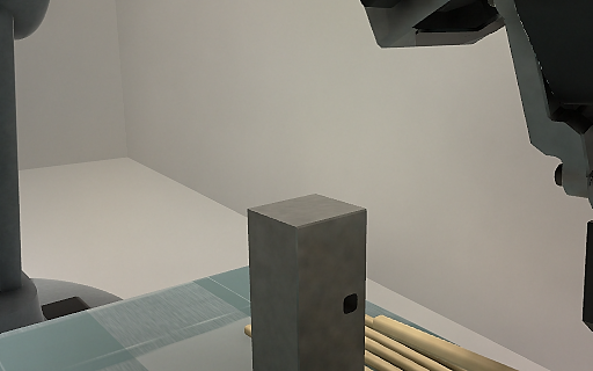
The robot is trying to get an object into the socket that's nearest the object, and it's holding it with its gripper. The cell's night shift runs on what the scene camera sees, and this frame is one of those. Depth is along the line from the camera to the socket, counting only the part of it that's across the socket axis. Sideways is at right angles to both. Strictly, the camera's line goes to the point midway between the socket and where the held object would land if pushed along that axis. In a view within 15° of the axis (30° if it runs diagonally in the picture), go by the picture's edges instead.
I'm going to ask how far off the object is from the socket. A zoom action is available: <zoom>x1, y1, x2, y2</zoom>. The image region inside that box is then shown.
<zoom>310, 231, 450, 371</zoom>
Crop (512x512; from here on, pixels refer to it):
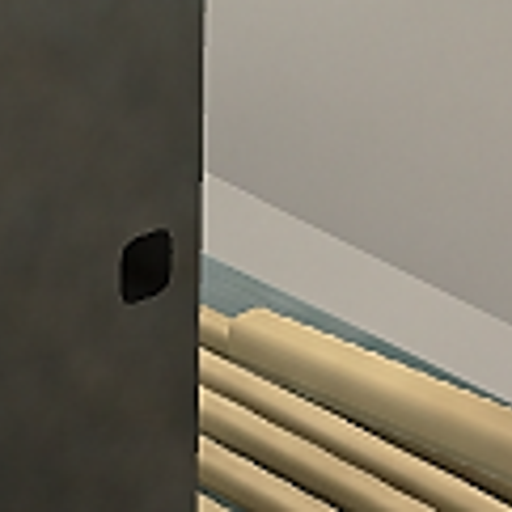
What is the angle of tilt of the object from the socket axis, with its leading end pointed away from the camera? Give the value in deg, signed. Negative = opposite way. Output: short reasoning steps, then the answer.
Leading end at [244, 334]
30 mm back along its center line: [474, 430]
If it were straight, that would be at [473, 445]
The difference has a component of 3.9 px closer to the camera
At about 5.83 px/mm, that's 3.9 / 5.83 = 0.7 mm
Its rear end leans asin(0.7 / 30) = 1° that way, so its leading end points farther from the camera
=> 1
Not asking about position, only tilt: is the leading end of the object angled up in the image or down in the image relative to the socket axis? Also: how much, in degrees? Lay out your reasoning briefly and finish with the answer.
Leading end at [244, 334]
30 mm back along its center line: [474, 430]
If it were straight, that would be at [473, 445]
The difference has a component of 14.3 px up in the image
At about 10.63 px/mm, that's 14.3 / 10.63 = 1.3 mm
Its rear end leans asin(1.3 / 30) = 2° that way, so its leading end points down in the image
=> down, 2°
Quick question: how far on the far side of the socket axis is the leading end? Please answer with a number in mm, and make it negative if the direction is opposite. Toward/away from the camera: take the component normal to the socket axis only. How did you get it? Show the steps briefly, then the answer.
Leading end at [244, 334], socket at [146, 266]
Gap along the axis ≈ 17.6 mm
Pushed straight in, it lands at [129, 278]
Its miss has a component of 9.9 px closer to the camera
Scale that way ≈ 5.92 px/mm
Offset = 9.9 / 5.92 = 1.7 mm
=> -1.7
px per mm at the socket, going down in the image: 9.0
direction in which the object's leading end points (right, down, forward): [-0.63, -0.13, 0.77]
